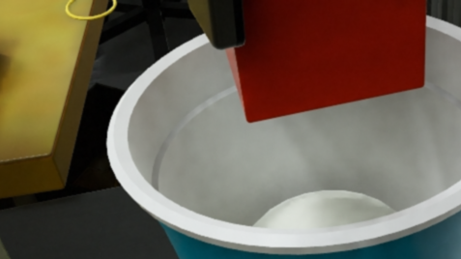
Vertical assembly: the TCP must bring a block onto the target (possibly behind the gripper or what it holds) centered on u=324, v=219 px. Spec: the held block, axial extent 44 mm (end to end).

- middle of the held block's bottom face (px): (315,63)
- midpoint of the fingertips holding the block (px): (320,2)
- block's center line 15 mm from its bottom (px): (311,10)
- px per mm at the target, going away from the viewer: 2.4
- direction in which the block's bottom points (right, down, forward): [0.11, 0.78, 0.62]
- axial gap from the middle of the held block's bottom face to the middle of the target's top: 41.3 mm
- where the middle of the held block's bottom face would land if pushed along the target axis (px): (327,183)
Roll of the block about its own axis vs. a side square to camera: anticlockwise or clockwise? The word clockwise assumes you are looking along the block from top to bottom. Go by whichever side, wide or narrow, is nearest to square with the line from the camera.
anticlockwise
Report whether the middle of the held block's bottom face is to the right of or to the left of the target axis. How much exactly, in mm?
right, 1.8 mm
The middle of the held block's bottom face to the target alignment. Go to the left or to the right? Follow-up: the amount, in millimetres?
left, 1.8 mm
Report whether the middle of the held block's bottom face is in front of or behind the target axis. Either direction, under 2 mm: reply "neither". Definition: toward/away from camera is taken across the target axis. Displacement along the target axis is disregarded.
behind
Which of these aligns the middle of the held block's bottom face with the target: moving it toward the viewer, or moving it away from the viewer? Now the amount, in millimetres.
toward, 15.5 mm
